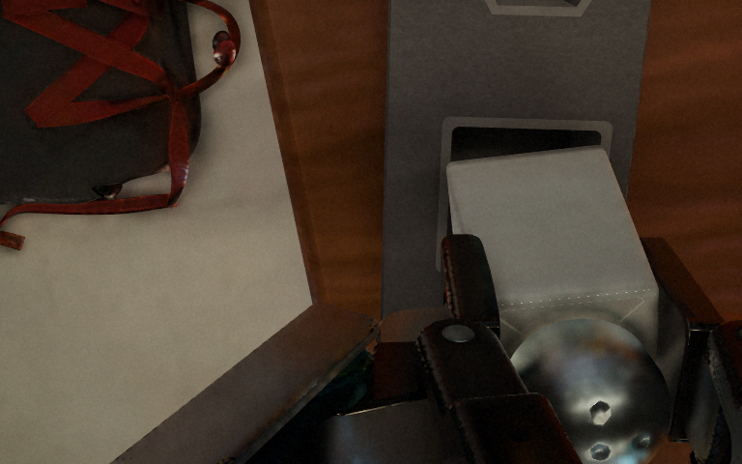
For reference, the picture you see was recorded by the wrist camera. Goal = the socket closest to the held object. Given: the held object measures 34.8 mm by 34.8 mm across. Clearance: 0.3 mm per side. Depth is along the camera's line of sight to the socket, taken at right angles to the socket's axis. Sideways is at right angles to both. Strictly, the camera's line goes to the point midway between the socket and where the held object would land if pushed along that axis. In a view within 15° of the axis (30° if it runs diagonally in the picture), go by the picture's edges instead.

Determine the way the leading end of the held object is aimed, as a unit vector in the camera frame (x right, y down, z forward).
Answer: [0.03, -0.44, 0.90]
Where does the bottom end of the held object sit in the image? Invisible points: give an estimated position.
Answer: (528, 222)
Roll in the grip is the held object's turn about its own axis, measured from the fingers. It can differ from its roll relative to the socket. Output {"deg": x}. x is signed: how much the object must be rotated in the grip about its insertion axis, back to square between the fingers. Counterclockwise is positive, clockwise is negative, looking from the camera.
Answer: {"deg": -7}
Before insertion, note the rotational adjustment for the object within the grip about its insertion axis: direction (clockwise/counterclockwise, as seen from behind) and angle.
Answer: Clockwise, 7°
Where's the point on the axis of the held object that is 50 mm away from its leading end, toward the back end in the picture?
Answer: (566, 343)
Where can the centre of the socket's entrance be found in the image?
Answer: (521, 199)
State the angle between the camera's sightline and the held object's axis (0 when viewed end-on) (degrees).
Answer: 27°
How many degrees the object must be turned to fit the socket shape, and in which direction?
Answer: 9° clockwise
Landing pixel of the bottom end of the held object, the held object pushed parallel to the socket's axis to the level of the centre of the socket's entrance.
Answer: (521, 202)
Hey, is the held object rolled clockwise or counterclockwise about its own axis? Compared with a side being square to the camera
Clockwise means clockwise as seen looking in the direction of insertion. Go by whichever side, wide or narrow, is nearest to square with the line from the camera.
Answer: Clockwise
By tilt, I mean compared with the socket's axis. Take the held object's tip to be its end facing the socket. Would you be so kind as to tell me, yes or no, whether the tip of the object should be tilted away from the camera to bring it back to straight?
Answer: Yes
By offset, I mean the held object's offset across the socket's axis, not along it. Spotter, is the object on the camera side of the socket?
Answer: No
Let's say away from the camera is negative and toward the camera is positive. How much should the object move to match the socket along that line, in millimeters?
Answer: +0.7 mm
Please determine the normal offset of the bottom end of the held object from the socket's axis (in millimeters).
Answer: 0.8 mm
